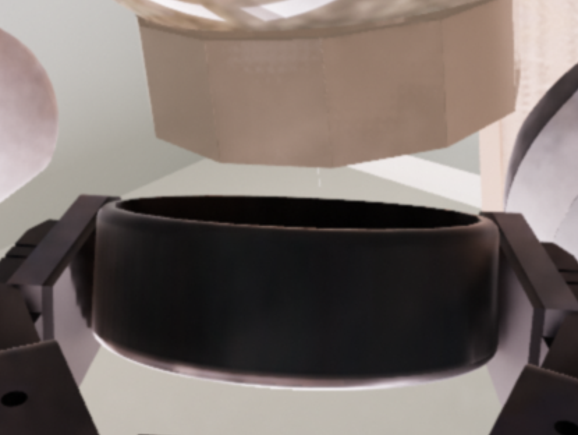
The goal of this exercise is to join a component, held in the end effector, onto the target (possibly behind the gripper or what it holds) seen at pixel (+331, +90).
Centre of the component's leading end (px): (296, 209)
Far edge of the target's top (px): (322, 40)
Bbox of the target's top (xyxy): [150, 39, 520, 168]
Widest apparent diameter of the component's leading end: 400 px
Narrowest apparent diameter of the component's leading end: 33 px
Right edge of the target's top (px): (518, 73)
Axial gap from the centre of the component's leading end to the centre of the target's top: 2.1 cm
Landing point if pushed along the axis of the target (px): (284, 93)
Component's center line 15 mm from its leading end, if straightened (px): (304, 287)
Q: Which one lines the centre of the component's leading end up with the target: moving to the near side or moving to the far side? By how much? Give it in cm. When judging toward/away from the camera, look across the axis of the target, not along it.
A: 0.1 cm to the near side
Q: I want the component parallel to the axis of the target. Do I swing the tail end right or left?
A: Right
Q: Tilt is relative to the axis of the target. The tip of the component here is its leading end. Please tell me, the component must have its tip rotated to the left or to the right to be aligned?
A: To the left.
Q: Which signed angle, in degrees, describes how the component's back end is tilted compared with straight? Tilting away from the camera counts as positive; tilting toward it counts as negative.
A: -22.5°
